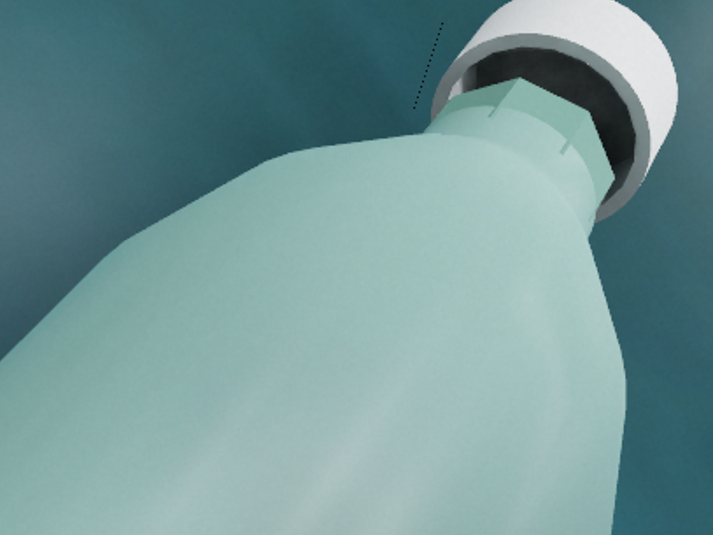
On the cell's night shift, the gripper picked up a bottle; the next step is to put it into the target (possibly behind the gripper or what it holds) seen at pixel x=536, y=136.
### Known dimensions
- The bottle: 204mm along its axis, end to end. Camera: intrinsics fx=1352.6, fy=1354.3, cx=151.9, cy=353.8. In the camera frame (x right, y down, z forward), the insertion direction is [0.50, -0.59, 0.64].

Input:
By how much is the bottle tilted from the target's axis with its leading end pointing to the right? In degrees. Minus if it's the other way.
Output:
1
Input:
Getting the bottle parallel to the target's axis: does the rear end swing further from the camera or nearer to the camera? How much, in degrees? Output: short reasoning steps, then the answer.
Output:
Leading end at [518, 164]
50 mm back along its center line: [366, 386]
If it were straight, that would be at [369, 394]
The difference has a component of 5.2 px nearer to the camera
At about 6.34 px/mm, that's 5.2 / 6.34 = 0.8 mm
Its rear end leans asin(0.8 / 50) = 1° that way, so its leading end points further from the camera
Answer: Further, 1°
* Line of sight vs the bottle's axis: 34°
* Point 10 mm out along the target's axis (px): [512, 173]
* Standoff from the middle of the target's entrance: 8.3 mm
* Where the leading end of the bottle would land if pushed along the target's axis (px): [538, 133]
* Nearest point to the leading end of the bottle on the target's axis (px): [516, 167]
